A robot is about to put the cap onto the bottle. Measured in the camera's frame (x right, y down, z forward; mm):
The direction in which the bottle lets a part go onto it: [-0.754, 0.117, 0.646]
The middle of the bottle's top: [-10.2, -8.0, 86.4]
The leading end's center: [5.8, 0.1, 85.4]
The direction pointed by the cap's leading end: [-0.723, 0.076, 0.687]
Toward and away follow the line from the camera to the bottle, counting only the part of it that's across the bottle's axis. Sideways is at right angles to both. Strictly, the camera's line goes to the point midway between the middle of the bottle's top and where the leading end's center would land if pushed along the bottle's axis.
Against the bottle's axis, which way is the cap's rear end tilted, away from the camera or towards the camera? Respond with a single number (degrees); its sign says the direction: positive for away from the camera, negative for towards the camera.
-3
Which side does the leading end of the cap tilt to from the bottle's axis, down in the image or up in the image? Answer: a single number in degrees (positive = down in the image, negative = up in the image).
-2
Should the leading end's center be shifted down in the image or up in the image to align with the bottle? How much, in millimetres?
up, 11 mm
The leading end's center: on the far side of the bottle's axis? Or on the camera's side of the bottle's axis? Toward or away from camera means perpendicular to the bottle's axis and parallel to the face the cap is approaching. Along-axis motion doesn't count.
far side
